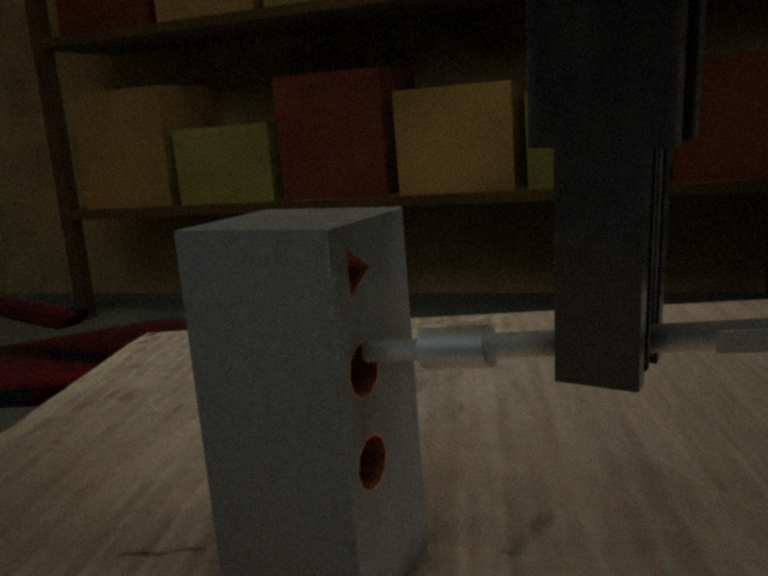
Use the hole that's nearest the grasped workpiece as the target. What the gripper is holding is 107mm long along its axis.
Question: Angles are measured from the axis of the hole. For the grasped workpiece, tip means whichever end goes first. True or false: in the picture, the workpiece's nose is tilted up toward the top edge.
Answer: False

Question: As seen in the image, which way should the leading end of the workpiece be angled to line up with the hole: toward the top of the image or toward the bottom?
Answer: top

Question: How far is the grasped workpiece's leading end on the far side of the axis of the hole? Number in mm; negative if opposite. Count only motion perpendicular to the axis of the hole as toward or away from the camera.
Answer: -1.4

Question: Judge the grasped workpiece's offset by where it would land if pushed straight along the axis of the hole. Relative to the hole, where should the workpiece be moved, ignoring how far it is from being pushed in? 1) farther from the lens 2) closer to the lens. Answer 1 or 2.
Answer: 1

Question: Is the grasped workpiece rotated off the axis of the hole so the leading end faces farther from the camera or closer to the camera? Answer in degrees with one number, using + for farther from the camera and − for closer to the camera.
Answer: 3.3

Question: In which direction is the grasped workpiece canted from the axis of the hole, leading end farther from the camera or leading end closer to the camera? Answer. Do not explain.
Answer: Farther
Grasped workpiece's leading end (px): [367, 351]
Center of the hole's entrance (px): [364, 369]
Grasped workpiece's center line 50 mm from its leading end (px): [584, 341]
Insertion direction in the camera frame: [-0.88, -0.03, 0.47]
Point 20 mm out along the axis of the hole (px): [444, 376]
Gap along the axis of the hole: 1.1 mm
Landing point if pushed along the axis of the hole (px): [363, 351]
